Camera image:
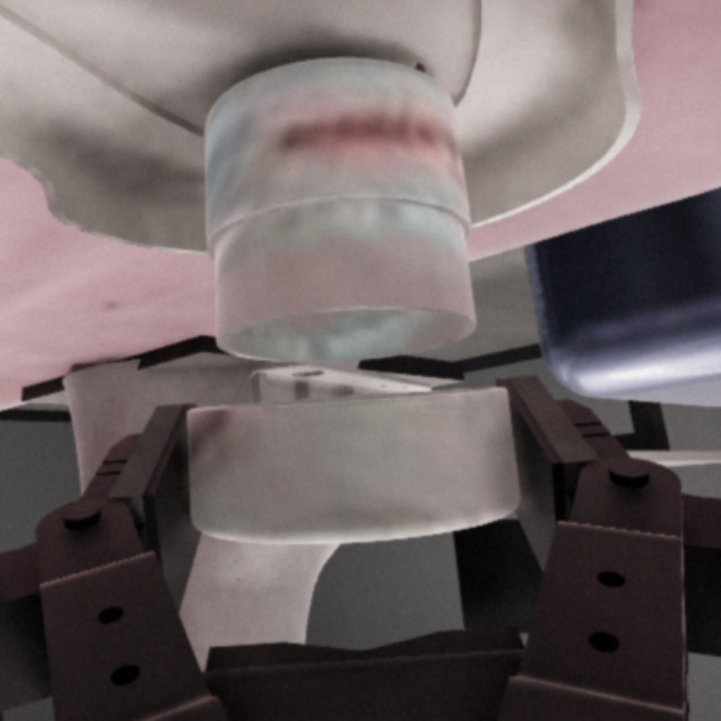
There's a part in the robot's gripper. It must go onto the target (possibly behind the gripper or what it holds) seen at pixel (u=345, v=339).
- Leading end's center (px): x=345, y=398
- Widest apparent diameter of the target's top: 258 px
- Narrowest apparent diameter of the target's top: 52 px
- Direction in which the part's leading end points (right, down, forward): [-0.07, -0.97, 0.23]
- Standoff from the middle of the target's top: 9.6 mm
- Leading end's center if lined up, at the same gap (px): x=350, y=394
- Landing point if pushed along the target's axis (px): x=341, y=344

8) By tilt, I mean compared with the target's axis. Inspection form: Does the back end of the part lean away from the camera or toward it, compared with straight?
The back end leans 8° away from the camera.

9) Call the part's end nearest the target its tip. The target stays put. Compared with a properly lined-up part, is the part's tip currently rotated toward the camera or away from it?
The tip is rotated 8° toward the camera.

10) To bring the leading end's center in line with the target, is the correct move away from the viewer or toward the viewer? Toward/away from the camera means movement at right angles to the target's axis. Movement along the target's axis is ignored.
Toward
